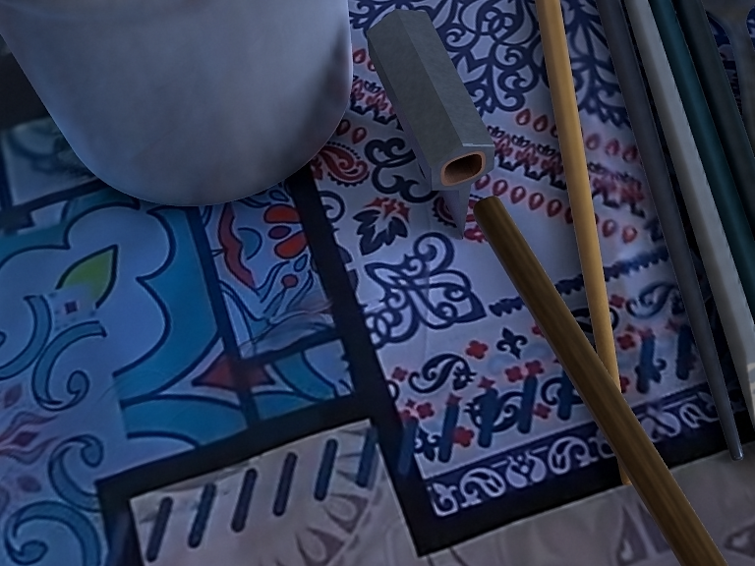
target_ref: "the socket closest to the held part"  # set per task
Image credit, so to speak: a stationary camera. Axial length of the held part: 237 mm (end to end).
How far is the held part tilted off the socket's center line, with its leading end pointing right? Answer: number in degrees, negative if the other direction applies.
-4
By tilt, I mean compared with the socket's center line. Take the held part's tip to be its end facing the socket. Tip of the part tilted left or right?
Left
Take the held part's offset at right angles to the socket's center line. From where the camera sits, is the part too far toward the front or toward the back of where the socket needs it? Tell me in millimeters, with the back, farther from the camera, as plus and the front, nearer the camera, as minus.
+4.4 mm
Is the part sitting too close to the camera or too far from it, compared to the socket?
Too far
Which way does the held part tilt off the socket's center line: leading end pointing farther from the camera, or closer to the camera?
Farther
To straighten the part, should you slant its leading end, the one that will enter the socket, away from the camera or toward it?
toward
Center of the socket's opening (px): (463, 168)
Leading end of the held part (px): (485, 206)
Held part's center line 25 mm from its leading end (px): (530, 280)
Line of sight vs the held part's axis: 51°
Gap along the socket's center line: 9.4 mm
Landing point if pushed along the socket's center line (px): (470, 175)
